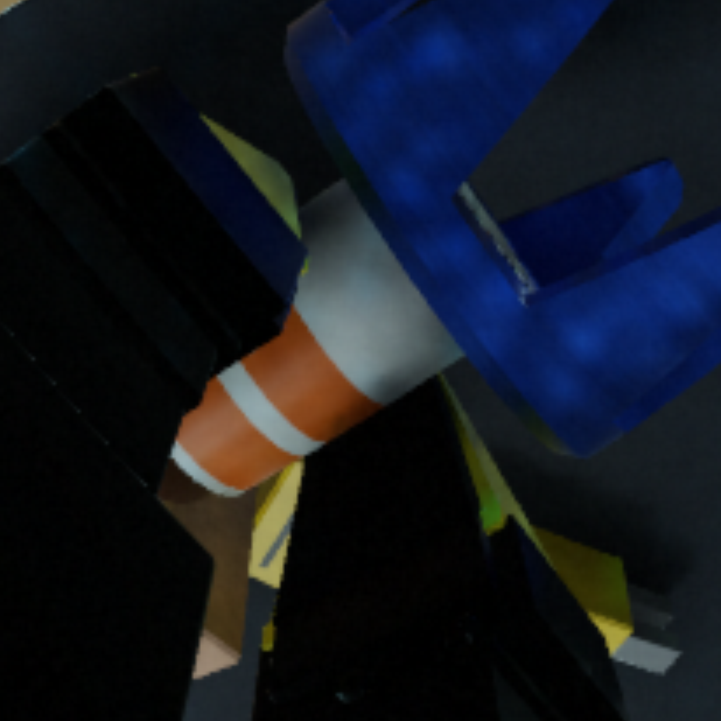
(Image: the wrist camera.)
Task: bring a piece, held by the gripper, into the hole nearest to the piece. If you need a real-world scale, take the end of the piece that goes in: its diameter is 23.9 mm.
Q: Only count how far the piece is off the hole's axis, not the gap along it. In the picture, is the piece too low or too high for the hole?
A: It's too low in the picture.
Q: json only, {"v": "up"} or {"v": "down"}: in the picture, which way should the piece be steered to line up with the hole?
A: {"v": "up"}
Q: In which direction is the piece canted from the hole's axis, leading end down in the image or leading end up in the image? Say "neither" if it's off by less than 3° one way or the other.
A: neither
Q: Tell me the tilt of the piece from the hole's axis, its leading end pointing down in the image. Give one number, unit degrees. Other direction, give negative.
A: 2
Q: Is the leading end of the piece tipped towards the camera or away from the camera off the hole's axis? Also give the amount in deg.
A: 8° towards
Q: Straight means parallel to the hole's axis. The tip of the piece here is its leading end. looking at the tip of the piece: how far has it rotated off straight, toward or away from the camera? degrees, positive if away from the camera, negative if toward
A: -8°
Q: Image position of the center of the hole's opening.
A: (148, 397)
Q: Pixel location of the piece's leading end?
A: (185, 408)
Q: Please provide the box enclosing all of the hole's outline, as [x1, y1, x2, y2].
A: [63, 296, 223, 503]
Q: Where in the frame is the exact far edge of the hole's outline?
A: (197, 371)
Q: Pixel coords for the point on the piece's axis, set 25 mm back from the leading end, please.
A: (360, 295)
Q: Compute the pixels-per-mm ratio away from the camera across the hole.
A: 4.3
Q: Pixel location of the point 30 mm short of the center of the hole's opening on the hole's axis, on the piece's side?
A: (350, 275)
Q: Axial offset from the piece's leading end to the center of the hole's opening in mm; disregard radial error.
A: 4.3 mm
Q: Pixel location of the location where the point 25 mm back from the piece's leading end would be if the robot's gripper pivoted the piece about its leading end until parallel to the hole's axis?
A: (358, 306)
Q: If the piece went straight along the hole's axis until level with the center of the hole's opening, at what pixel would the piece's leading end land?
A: (158, 424)
